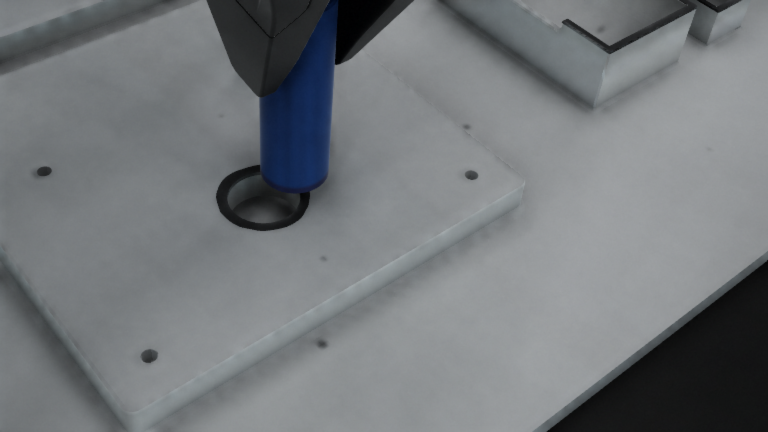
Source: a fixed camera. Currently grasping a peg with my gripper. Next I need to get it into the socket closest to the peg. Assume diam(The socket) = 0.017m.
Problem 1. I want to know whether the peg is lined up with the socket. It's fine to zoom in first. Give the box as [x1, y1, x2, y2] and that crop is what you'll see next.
[140, 0, 410, 270]
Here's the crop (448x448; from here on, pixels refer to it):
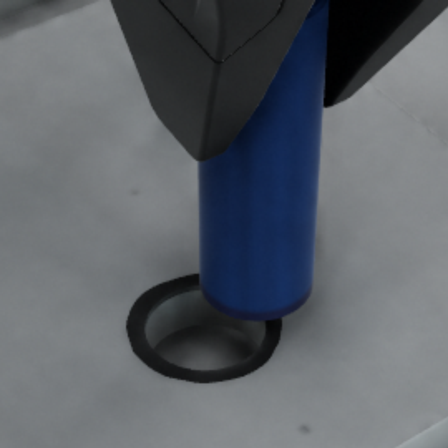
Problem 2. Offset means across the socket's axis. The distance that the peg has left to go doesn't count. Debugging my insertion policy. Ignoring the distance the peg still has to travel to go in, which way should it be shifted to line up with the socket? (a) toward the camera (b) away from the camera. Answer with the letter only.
a
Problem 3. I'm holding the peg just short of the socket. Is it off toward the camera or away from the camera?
It's off away from the camera.
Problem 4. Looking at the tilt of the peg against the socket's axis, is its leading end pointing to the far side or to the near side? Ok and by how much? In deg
far side, 1 deg
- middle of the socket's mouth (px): (205, 326)
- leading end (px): (256, 283)
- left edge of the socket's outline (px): (144, 327)
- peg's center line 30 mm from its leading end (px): (259, 116)
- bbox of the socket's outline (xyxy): [145, 285, 265, 370]
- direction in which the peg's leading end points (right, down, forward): [-0.08, 0.68, 0.72]
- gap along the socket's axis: 5.3 mm
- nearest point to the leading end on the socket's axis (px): (205, 299)
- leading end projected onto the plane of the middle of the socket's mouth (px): (256, 310)
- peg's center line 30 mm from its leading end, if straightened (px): (257, 114)
